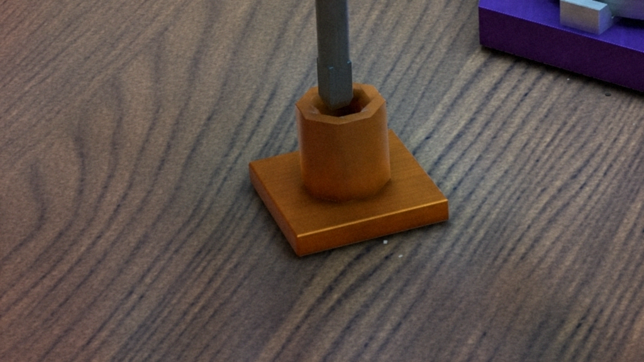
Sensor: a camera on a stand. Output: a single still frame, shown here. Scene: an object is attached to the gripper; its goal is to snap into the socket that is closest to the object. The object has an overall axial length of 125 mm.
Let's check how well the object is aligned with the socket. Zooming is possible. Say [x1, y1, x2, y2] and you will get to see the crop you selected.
[260, 10, 420, 170]
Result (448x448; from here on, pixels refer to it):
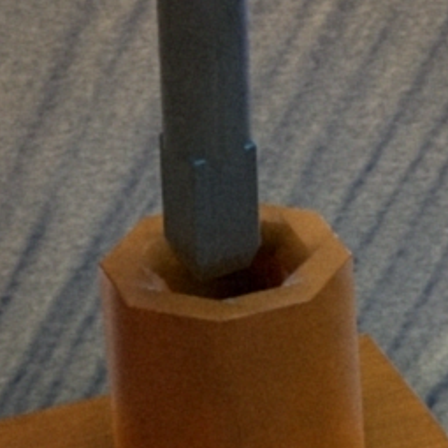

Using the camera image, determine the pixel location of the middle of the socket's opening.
(225, 257)

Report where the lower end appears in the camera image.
(213, 263)

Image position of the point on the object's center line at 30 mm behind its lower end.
(202, 24)

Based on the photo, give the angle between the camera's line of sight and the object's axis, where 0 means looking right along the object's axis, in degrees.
58 degrees

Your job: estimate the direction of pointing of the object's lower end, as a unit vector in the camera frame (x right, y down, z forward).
[0.04, 0.83, 0.56]

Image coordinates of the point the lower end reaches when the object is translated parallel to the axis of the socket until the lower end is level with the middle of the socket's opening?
(213, 272)

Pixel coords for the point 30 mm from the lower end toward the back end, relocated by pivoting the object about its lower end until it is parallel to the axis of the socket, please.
(193, 17)

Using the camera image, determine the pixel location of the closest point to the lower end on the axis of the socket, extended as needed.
(224, 249)

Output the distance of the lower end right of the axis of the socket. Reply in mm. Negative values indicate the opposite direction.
-1.4

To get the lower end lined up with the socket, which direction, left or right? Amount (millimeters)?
Right, 1.4 mm

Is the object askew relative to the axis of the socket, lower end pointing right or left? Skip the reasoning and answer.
Left

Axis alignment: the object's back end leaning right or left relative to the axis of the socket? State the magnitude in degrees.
Right, 2 degrees

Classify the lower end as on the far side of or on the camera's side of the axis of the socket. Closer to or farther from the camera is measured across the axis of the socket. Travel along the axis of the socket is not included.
Camera's side

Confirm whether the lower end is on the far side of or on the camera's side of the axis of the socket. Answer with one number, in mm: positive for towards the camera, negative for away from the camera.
+3.1

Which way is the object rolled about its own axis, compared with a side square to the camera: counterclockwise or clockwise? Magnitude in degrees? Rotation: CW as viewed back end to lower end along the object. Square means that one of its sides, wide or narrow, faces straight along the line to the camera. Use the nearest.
Counterclockwise, 28 degrees

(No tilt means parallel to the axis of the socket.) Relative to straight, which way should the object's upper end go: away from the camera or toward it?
Its upper end should go away from the camera.

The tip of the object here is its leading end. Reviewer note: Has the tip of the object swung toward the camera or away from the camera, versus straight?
The tip has swung 3° away from the camera.
